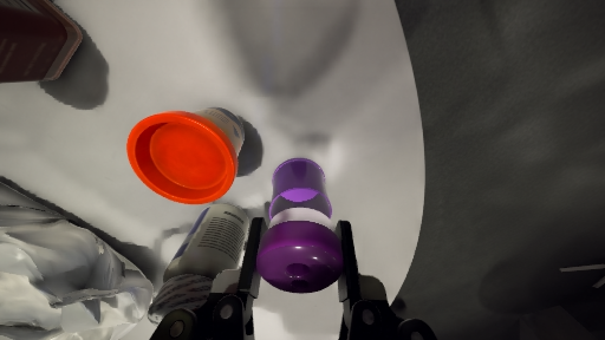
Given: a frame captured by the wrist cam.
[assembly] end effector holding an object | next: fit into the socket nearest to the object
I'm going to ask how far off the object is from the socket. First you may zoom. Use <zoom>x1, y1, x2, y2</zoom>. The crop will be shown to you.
<zoom>220, 150, 390, 320</zoom>
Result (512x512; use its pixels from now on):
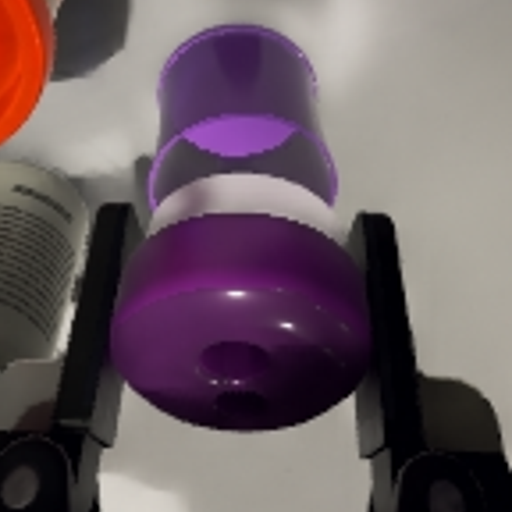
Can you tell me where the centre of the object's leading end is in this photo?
(245, 242)
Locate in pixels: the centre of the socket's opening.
(243, 191)
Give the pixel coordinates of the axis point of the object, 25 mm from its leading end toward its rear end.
(239, 364)
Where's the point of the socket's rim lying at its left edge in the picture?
(153, 197)
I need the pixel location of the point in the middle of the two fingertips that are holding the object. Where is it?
(245, 216)
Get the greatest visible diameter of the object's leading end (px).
194 px
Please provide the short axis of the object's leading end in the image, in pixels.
126 px
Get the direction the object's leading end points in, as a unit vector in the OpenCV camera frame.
[0.03, -0.56, 0.83]
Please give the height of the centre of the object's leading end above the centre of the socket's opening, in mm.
16 mm
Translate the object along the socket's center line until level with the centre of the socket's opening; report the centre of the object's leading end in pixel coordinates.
(242, 191)
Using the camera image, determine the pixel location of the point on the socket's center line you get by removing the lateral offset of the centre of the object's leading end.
(246, 243)
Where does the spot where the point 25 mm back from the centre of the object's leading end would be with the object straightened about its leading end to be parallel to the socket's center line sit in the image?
(251, 355)
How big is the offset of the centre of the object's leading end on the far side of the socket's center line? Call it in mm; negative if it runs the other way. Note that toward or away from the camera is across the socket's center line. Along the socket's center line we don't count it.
0
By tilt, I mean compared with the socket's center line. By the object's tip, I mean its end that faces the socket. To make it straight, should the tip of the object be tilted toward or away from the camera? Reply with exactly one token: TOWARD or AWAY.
AWAY
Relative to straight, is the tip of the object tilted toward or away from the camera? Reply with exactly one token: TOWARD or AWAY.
TOWARD
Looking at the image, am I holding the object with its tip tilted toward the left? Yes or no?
No
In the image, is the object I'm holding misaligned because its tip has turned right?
Yes
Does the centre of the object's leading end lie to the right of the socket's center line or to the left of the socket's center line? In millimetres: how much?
0 mm
